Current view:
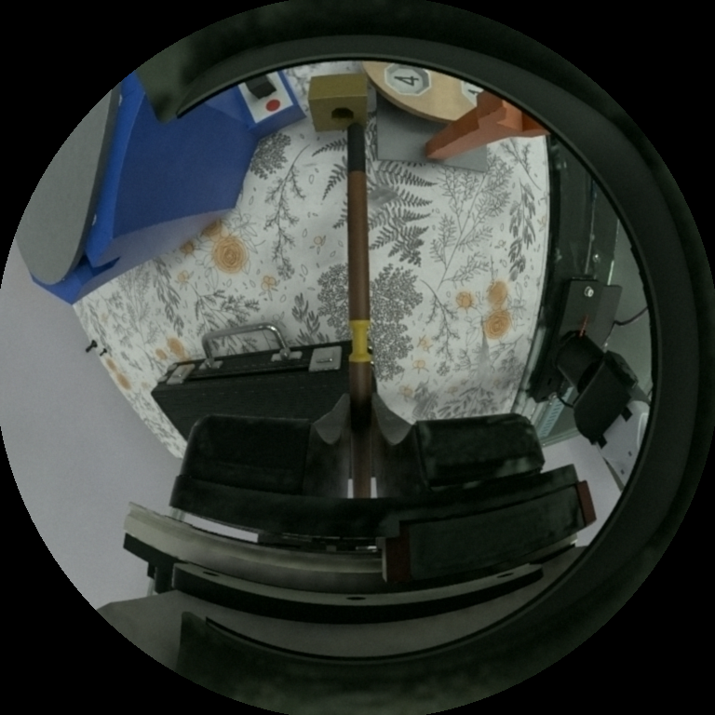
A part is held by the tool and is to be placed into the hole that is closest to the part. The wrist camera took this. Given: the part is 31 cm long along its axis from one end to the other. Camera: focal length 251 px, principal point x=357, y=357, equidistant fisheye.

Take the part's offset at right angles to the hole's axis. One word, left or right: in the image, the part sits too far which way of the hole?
right

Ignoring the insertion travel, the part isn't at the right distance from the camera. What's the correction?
Bring it closer to the camera.

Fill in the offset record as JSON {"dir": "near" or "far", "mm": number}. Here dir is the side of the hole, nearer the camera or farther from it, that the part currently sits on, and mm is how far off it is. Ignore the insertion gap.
{"dir": "far", "mm": 10}
